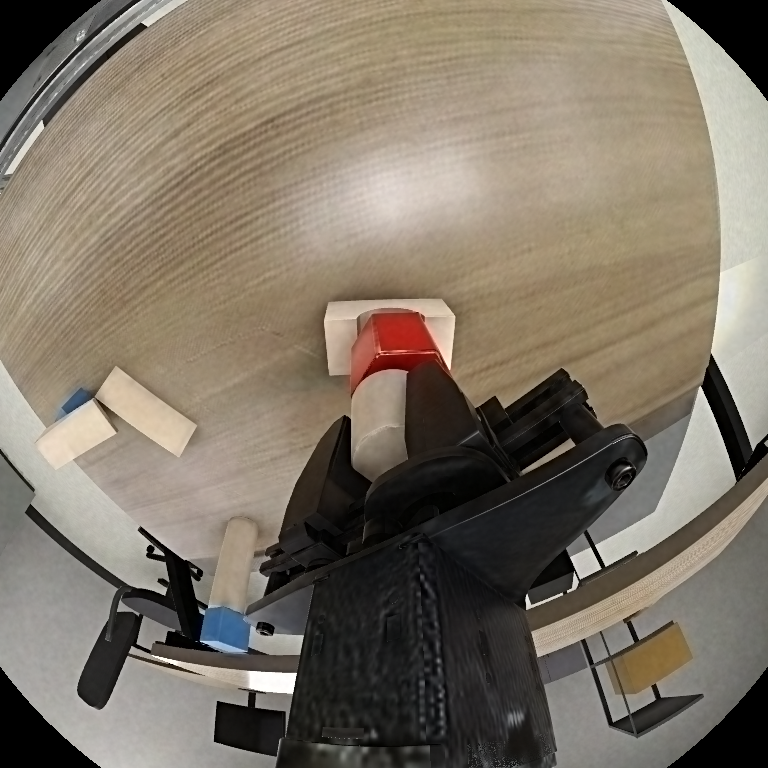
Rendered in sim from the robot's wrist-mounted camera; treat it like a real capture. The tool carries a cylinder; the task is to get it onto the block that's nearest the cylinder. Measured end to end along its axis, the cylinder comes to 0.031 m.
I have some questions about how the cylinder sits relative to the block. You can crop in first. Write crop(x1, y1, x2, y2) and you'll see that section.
crop(240, 260, 500, 520)
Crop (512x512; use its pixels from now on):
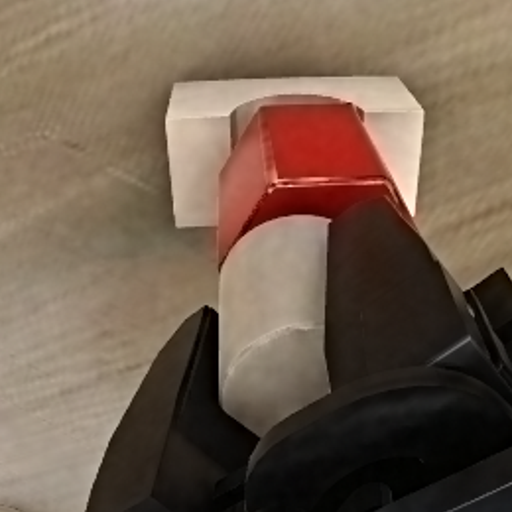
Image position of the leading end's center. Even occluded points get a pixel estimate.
(297, 281)
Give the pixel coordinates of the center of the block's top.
(326, 268)
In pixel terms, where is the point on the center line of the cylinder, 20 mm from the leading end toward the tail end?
(309, 352)
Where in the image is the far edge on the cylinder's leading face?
(310, 339)
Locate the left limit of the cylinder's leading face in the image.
(222, 296)
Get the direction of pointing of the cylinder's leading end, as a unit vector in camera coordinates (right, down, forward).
[-0.07, -0.52, 0.85]
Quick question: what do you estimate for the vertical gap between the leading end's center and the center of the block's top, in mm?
2.9
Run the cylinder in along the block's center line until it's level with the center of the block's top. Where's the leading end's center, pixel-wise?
(296, 272)
